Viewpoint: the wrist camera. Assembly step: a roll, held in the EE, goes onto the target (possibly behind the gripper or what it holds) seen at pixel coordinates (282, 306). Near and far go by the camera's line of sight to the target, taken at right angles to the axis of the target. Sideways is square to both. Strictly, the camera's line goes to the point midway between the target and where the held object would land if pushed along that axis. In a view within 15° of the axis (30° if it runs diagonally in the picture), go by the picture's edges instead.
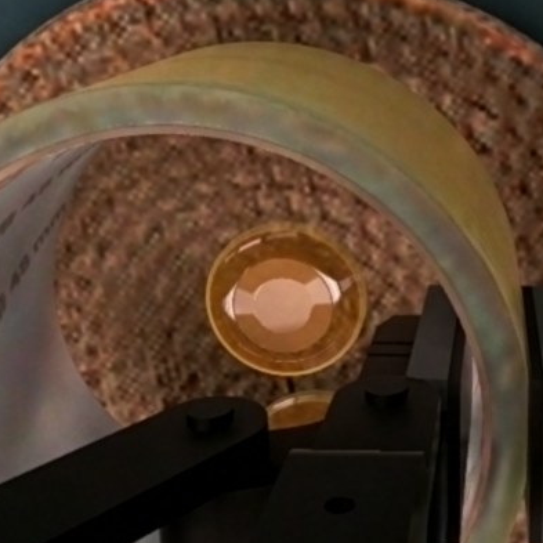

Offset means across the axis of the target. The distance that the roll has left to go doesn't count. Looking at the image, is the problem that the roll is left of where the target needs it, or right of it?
It's left of it.
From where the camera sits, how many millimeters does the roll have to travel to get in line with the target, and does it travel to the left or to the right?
3 mm, to the right
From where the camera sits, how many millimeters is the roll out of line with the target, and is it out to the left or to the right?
3 mm, to the left
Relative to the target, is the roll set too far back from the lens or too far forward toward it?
Too far forward toward the lens, 4 mm.
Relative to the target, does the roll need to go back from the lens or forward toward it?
Back from the lens, 4 mm.
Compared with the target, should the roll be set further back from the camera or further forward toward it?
Further back
